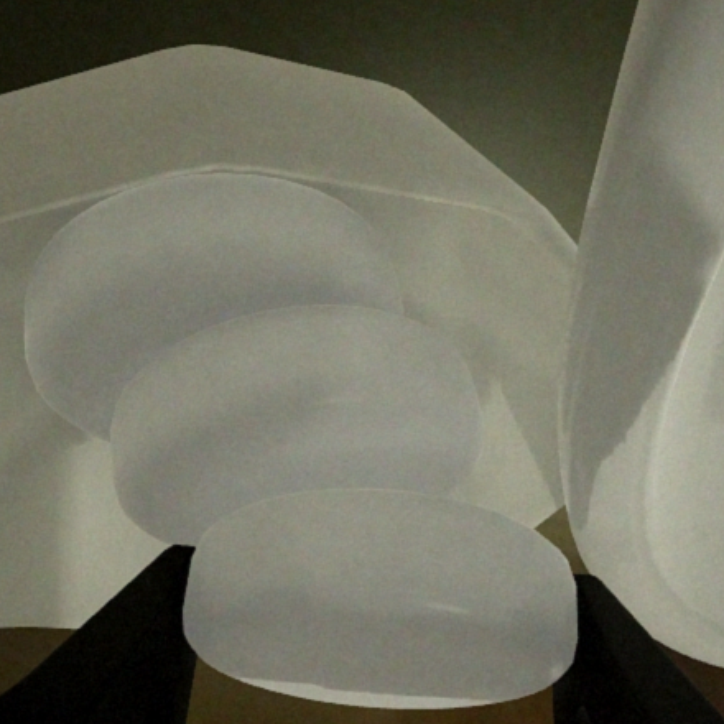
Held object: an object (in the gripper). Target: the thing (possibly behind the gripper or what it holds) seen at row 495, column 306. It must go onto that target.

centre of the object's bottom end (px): (384, 559)
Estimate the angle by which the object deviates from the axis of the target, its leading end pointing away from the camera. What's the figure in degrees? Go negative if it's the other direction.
+1
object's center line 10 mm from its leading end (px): (378, 643)
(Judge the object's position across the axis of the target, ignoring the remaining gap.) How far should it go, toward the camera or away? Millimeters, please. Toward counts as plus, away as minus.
+4 mm
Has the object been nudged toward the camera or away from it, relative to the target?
Away from it
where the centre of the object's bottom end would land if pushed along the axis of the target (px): (372, 498)
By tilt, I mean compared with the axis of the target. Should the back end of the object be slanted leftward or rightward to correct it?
It should be slanted rightward.
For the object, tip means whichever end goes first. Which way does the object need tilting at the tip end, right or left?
Left
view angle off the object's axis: 69°
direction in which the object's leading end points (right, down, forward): [0.06, -0.87, 0.50]
